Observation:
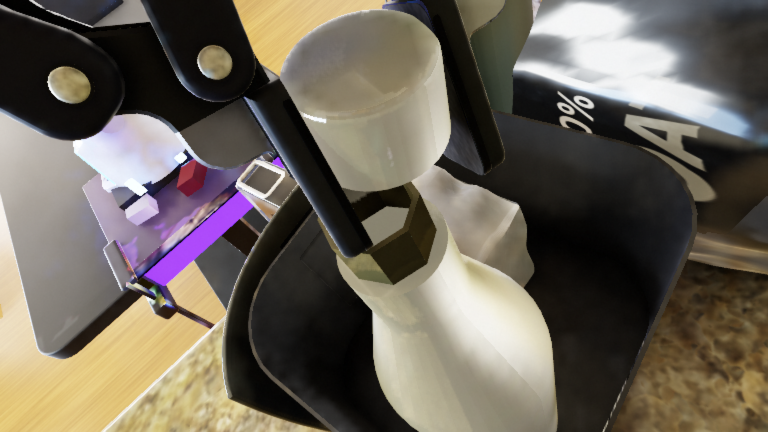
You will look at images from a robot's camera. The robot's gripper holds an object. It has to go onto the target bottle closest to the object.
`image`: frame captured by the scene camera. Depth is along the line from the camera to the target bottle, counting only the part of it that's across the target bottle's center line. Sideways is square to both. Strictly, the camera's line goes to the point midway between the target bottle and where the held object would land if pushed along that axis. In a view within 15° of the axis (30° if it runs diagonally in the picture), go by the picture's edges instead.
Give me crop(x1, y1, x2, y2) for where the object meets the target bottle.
crop(230, 0, 510, 280)
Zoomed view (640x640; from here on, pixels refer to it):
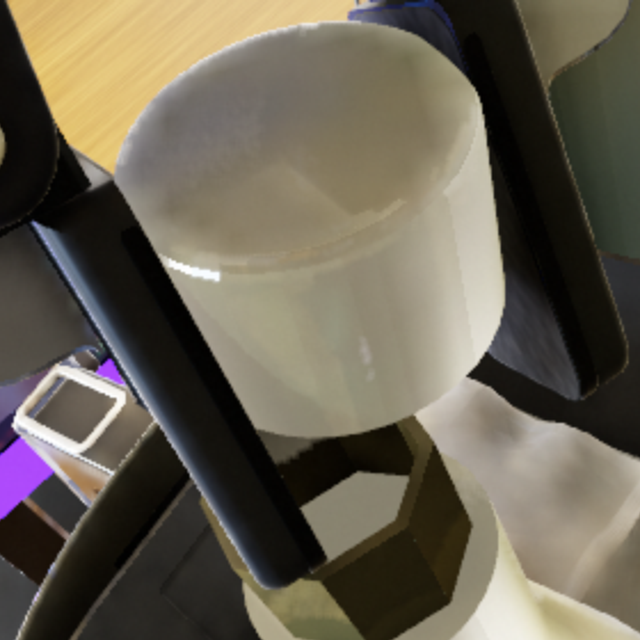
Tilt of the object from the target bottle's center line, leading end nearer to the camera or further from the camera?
further
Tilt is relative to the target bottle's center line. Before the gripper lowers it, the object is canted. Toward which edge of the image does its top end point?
Right
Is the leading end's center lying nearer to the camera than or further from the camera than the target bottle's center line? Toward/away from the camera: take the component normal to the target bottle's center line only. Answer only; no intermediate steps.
further
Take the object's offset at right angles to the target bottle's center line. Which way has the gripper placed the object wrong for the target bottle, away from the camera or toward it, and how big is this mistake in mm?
Away from the camera, 5.1 mm.
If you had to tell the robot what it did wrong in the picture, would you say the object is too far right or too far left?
I'd say it's too far right.
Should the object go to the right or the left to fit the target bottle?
It should go to the left.
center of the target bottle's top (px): [313, 471]
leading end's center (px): [339, 304]
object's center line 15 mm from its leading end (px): [303, 178]
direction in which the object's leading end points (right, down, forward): [0.19, 0.53, 0.82]
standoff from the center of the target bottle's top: 13.3 mm
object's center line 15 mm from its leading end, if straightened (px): [279, 182]
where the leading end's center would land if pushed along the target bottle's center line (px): [382, 388]
